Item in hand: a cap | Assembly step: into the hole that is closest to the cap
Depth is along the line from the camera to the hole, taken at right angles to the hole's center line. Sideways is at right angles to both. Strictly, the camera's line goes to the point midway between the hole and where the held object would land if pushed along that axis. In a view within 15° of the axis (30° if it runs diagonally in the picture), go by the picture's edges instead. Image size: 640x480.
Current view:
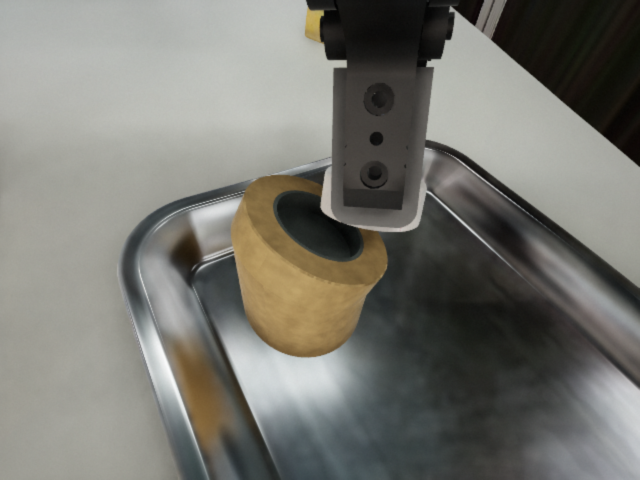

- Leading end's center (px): [369, 212]
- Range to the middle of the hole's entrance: 12.8 cm
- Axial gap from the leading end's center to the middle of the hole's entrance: 16.4 mm
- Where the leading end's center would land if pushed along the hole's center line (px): [344, 248]
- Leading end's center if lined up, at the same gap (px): [343, 187]
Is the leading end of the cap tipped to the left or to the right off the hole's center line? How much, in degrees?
Right, 24°
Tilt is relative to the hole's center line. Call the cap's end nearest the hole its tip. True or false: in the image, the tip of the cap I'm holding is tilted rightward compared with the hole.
True
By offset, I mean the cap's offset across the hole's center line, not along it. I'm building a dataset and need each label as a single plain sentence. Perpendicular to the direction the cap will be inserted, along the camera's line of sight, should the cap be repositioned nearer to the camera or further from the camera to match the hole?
It should be repositioned further from the camera.
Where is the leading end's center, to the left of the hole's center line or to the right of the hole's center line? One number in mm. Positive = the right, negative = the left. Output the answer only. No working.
+11.8
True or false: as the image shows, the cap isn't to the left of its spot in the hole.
True
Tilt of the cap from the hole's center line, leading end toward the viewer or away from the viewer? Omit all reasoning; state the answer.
Toward
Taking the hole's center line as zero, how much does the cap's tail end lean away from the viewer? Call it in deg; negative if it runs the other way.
+8
